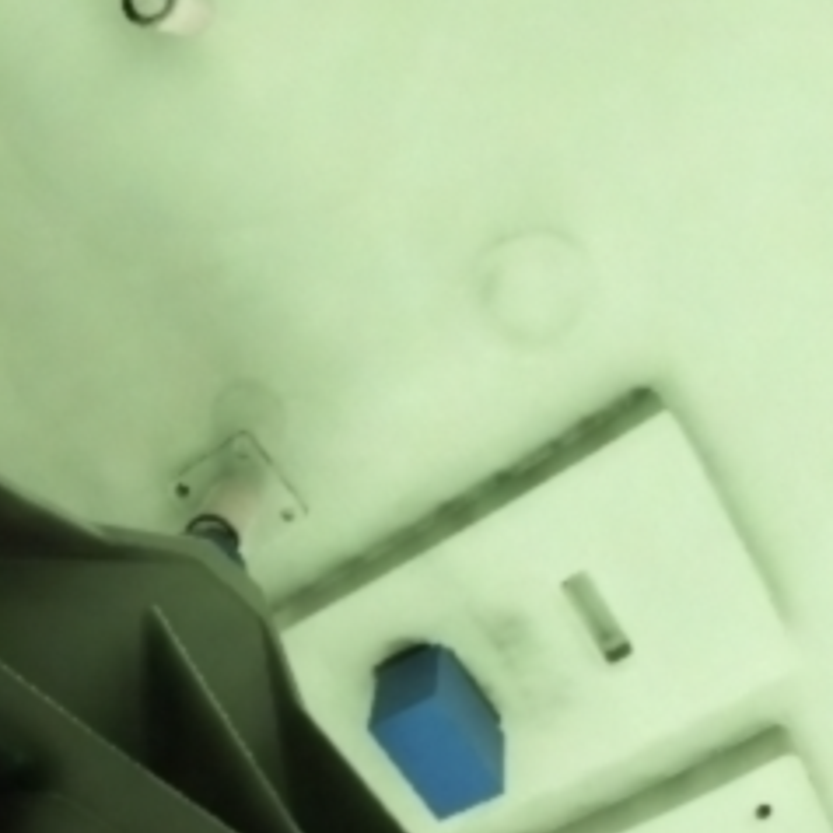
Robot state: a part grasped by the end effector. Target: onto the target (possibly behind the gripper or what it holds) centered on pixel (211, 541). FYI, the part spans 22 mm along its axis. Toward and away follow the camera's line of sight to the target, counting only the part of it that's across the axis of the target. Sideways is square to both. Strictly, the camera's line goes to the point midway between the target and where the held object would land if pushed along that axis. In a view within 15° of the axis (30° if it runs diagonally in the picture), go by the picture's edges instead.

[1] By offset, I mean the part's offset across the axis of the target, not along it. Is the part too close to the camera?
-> No.

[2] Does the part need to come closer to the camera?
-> Yes.

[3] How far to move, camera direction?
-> 4.1 mm toward the camera.

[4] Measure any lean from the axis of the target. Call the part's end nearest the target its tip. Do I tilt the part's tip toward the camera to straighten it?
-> Yes.

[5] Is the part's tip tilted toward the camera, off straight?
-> No.

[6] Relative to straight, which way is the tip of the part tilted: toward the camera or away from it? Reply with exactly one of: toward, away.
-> away
